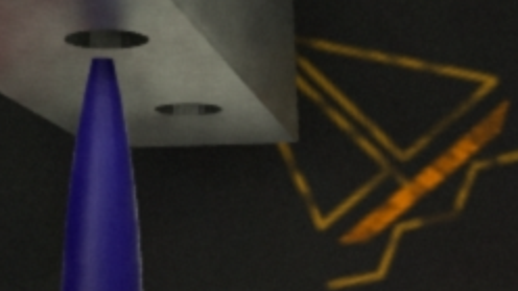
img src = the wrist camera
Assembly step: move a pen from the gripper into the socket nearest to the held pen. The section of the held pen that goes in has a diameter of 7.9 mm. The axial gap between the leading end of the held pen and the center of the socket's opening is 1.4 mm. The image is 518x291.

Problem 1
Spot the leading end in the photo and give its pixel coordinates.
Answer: [102, 58]

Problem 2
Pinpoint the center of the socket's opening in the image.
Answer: [106, 39]

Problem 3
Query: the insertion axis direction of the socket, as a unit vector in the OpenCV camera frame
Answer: [0.02, -0.95, 0.31]

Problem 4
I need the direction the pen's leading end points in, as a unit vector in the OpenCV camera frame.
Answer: [0.02, -0.99, 0.17]

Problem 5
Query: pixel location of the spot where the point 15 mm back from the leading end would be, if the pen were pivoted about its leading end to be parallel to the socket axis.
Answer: [102, 189]

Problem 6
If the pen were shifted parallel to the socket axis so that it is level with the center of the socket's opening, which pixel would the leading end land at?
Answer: [102, 46]

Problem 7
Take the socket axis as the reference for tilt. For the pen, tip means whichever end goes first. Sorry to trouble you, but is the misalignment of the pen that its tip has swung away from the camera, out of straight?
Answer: No

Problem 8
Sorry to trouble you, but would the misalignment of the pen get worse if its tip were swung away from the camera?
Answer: No

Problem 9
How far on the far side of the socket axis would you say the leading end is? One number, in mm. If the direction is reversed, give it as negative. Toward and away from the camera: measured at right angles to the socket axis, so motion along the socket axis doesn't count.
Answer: +3.6
